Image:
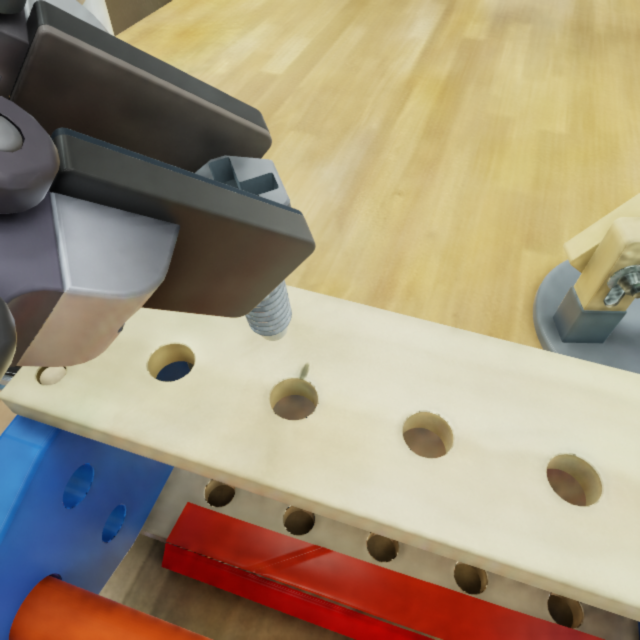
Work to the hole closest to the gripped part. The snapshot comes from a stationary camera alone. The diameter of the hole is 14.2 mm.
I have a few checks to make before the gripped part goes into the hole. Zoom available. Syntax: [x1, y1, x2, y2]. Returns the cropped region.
[190, 240, 430, 480]
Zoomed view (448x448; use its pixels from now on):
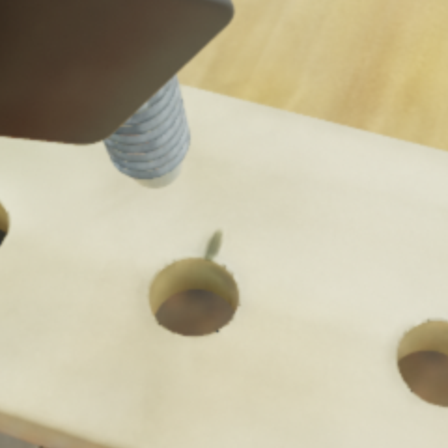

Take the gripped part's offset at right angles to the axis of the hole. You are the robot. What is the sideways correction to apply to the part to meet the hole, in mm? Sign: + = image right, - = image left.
+4.4 mm

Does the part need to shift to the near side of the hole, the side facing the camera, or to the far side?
near

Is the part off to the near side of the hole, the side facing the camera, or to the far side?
far

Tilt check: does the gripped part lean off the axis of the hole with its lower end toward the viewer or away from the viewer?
away

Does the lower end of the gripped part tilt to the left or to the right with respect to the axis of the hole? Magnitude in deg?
right, 6°
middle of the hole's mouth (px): [194, 295]
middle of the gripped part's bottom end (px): [156, 166]
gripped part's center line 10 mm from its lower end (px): [145, 132]
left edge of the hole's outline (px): [148, 298]
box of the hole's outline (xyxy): [148, 257, 239, 335]
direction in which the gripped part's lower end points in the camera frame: [0.05, 0.45, 0.89]
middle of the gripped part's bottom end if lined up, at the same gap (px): [190, 187]
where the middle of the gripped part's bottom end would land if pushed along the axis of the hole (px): [165, 275]
